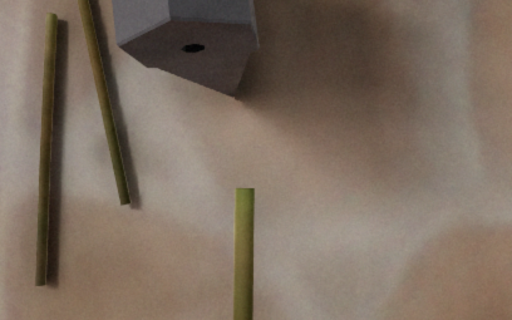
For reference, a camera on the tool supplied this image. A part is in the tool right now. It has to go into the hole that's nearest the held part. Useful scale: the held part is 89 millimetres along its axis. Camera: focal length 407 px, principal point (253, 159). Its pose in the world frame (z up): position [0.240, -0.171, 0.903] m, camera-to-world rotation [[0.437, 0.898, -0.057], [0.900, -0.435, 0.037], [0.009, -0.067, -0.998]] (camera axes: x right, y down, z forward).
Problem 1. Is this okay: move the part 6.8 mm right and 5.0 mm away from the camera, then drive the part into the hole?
No. That move goes the wrong way. Tilt the part's back end 8° right, pivoting on its leading end. Move the part 6.8 mm left and 5.0 mm away from the camera. Then slide it straight in.

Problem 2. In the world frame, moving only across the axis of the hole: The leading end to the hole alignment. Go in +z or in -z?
-z

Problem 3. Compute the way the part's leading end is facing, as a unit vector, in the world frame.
[-0.89, 0.45, -0.01]

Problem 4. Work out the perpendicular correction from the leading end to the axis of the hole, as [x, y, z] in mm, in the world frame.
[-2.3, -6.7, -4.6]

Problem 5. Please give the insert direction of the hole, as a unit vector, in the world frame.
[-0.95, 0.32, 0.00]
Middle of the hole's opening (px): (193, 48)
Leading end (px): (244, 188)
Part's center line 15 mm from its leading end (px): (243, 266)
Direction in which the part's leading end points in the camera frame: [0.01, -1.00, 0.08]
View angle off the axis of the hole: 70°
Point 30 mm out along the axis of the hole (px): (210, 189)
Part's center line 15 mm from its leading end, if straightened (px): (254, 265)
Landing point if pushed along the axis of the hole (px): (225, 36)
